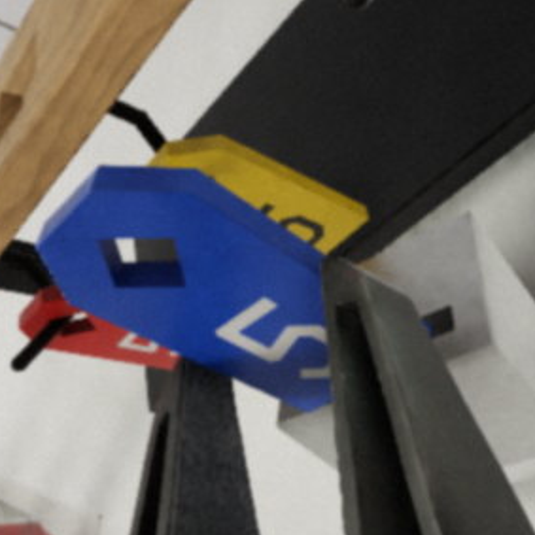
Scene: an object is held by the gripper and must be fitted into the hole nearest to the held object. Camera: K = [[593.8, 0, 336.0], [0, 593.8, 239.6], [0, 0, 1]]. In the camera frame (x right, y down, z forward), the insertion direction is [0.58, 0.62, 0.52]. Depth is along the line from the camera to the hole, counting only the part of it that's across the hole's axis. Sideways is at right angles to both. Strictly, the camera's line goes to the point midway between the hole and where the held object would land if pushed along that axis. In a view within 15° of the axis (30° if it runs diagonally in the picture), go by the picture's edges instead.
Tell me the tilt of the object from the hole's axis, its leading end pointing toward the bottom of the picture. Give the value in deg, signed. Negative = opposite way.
-10

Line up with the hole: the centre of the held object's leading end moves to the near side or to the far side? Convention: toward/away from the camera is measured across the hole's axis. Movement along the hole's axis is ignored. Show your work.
Leading end at (366, 371), hole at (382, 345)
Gap along the axis ≈ 5.5 mm
Pushed straight in, it lands at (383, 386)
Its miss has a component of 28.0 px to the near side
Scale that way ≈ 3.63 px/mm
Offset = 28.0 / 3.63 = 7.7 mm
Final answer: far side
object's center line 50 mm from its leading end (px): (121, 236)
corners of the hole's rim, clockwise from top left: (320, 358), (451, 304), (454, 329), (318, 383)
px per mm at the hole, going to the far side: 3.4
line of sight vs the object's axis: 49°
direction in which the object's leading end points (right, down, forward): [0.69, 0.48, 0.54]
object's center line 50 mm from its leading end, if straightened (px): (163, 185)
